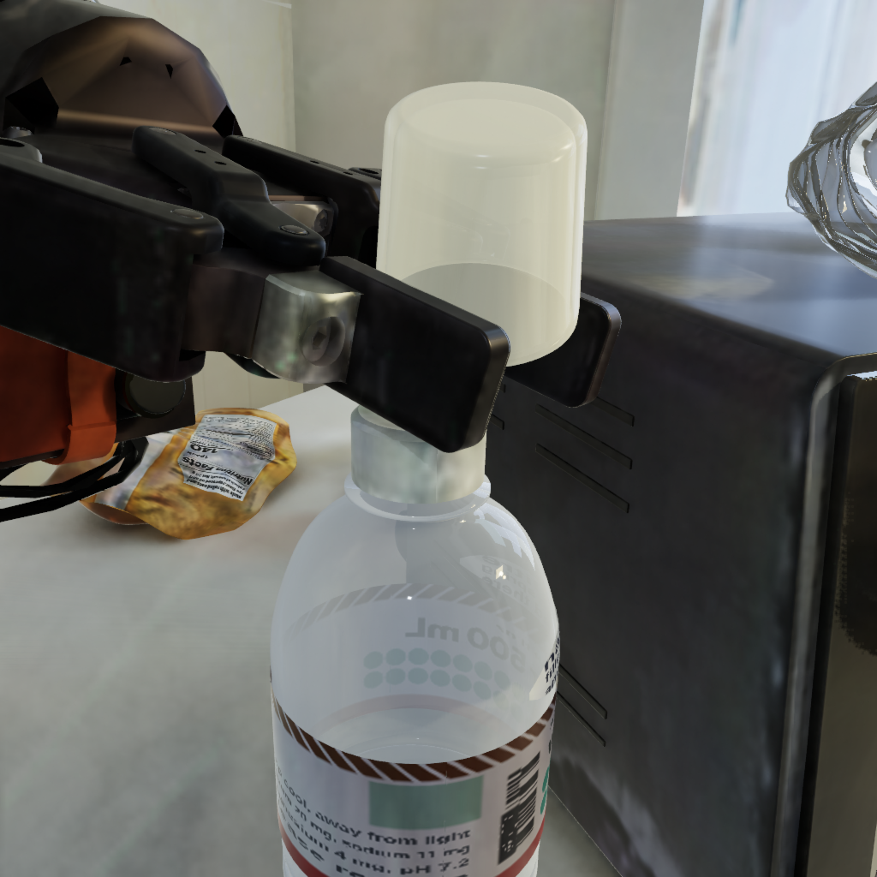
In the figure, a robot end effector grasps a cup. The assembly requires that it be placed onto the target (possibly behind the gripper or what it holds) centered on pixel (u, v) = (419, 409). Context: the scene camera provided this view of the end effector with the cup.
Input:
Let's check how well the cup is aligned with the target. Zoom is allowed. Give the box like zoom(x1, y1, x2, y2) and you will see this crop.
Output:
zoom(190, 40, 660, 510)
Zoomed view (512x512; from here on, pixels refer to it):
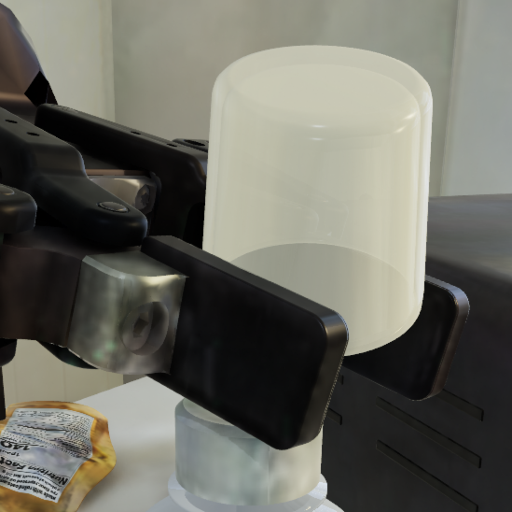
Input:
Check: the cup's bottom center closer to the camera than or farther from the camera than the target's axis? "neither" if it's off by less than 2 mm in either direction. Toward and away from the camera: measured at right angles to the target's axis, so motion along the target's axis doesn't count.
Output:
Farther
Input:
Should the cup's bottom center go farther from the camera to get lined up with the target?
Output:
No
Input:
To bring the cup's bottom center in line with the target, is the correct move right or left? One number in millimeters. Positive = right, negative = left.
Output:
-10.5
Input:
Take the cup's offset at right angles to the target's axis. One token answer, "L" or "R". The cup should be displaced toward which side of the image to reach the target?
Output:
L
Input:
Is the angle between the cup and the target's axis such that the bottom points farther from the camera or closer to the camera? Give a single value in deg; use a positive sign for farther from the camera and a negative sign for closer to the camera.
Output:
+19
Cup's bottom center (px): [311, 294]
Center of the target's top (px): [249, 402]
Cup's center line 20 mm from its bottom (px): [316, 190]
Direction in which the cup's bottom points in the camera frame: [-0.02, 0.76, 0.65]
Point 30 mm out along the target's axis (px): [252, 235]
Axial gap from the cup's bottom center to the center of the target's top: 19.1 mm
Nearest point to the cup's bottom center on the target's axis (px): [251, 298]
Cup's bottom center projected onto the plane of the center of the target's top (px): [306, 396]
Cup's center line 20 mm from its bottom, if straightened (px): [316, 179]
